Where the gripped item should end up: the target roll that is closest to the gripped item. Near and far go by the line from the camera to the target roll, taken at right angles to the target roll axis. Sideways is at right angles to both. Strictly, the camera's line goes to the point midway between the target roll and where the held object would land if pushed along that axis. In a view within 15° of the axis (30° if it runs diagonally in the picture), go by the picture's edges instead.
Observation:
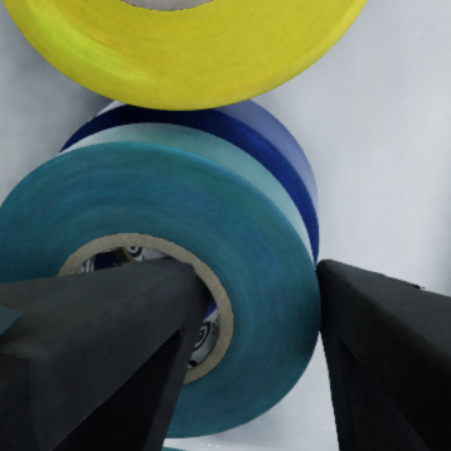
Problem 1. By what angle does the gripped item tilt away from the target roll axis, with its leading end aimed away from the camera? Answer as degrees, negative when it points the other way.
10
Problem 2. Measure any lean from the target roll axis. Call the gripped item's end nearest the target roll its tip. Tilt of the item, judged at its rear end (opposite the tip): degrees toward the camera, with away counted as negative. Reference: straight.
10°
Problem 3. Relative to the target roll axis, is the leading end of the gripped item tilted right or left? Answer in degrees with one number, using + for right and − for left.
-1
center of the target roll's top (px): x=173, y=241
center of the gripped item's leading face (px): x=158, y=275
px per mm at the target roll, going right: 3.8
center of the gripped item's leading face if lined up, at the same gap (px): x=157, y=274
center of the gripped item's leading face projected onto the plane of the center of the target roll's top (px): x=174, y=241
